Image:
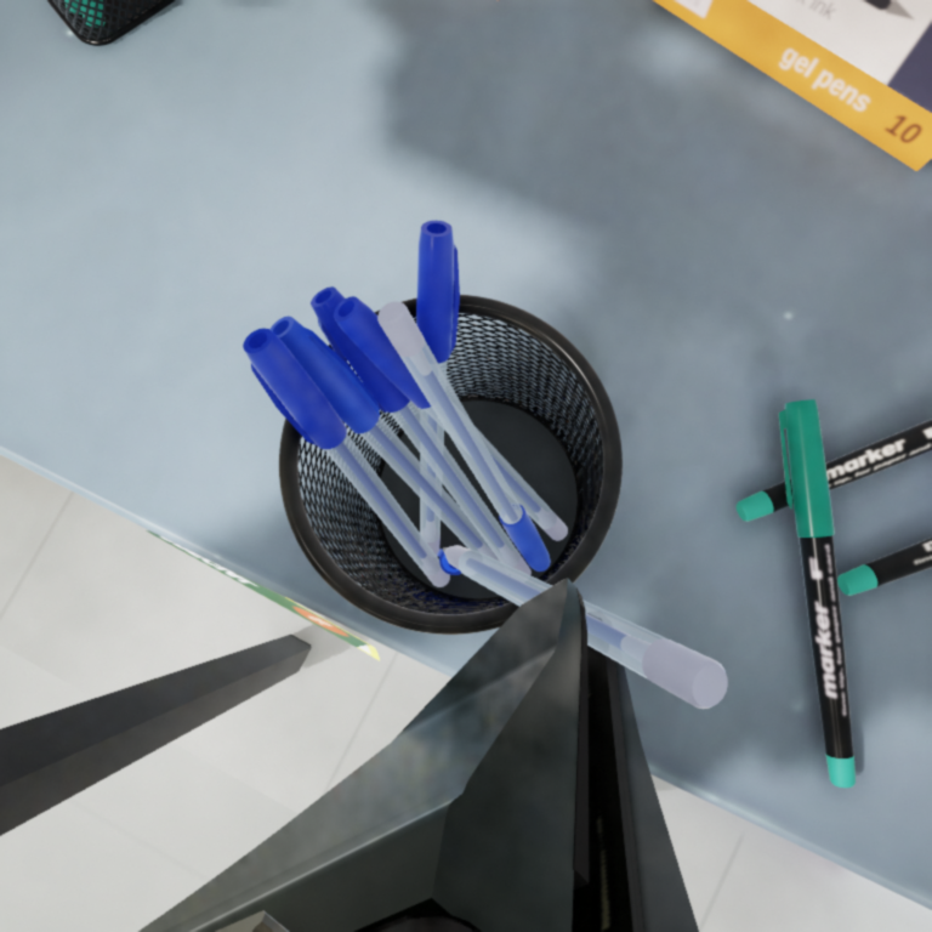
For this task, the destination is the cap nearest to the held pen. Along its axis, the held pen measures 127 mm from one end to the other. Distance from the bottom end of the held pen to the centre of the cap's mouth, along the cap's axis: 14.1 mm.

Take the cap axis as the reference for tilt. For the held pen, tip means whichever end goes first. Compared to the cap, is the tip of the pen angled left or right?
Left.

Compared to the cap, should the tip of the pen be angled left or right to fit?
Right.

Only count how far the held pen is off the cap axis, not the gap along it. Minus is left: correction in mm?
2.8 mm

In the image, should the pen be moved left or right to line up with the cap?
Right

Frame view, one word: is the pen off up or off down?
up

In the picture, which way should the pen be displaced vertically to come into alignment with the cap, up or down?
Down

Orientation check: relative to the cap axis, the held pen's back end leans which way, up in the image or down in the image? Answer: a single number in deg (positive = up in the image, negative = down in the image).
-11

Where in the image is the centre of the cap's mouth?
(453, 560)

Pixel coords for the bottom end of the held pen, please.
(443, 548)

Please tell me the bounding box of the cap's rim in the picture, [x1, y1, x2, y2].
[442, 549, 464, 572]

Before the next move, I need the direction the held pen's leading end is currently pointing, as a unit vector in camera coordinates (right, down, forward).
[-0.34, -0.05, 0.94]

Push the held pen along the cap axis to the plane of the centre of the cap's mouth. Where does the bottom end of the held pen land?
(445, 550)

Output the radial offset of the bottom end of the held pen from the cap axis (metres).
0.0045
